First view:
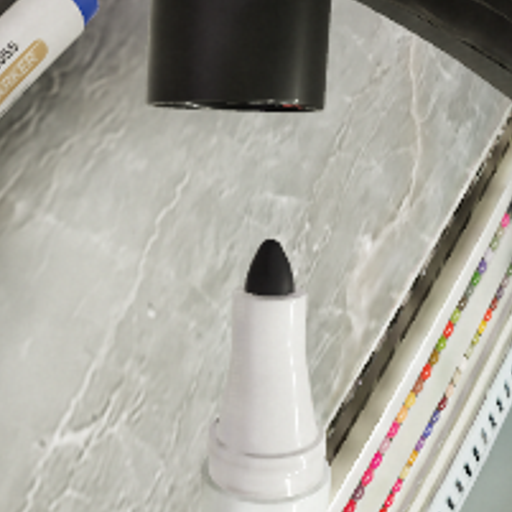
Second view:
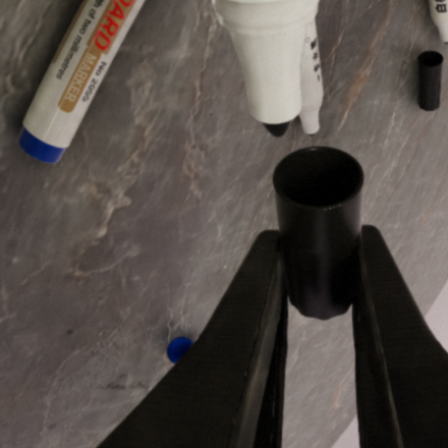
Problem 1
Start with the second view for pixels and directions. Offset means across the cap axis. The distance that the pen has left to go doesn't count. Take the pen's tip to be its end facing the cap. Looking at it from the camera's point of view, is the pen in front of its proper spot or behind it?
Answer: front
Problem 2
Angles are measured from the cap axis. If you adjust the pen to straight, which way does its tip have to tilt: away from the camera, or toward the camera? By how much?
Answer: Toward the camera, 2 degrees
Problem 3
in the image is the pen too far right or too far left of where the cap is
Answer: too far left
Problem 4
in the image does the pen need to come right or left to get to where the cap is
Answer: right
